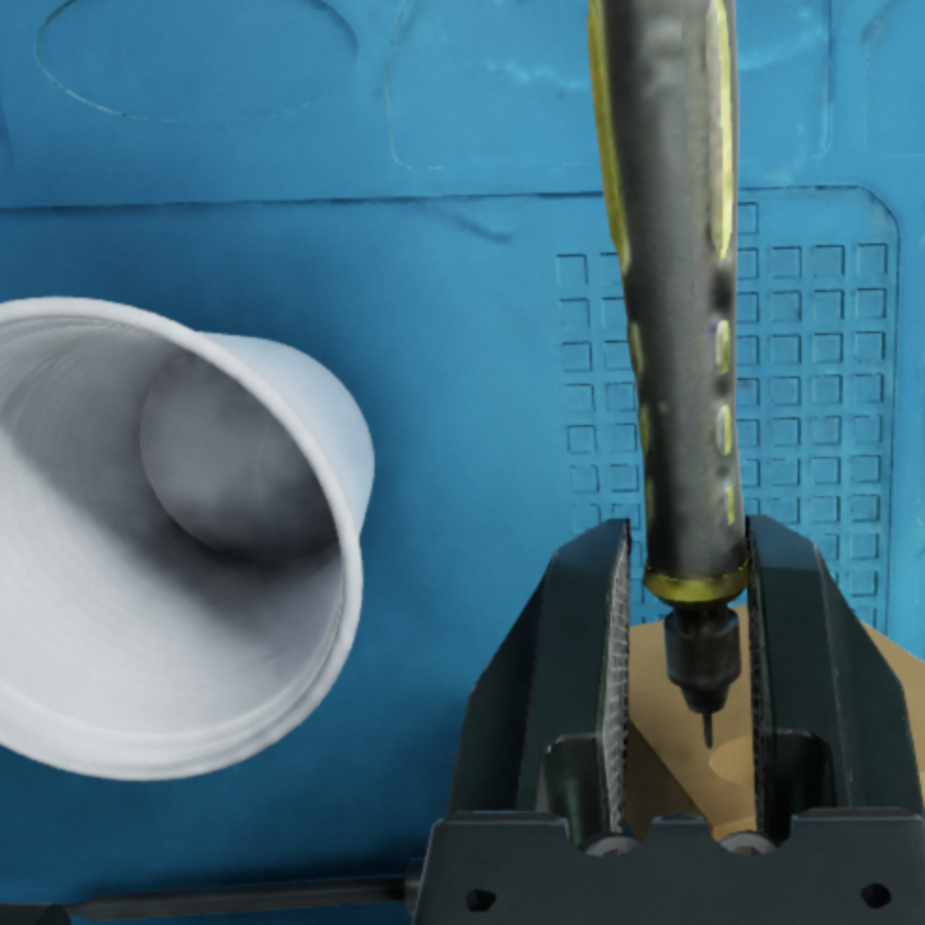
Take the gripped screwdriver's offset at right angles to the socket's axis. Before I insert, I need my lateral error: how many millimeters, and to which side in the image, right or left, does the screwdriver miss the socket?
7.7 mm, left

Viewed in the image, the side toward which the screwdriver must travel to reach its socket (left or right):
Right

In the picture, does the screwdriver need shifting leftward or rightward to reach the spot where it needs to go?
It needs shifting rightward.

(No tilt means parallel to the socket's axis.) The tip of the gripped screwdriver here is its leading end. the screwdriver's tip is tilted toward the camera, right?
no

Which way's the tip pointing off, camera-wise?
Away from the camera.

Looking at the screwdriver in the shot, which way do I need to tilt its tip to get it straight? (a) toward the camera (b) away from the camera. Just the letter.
a
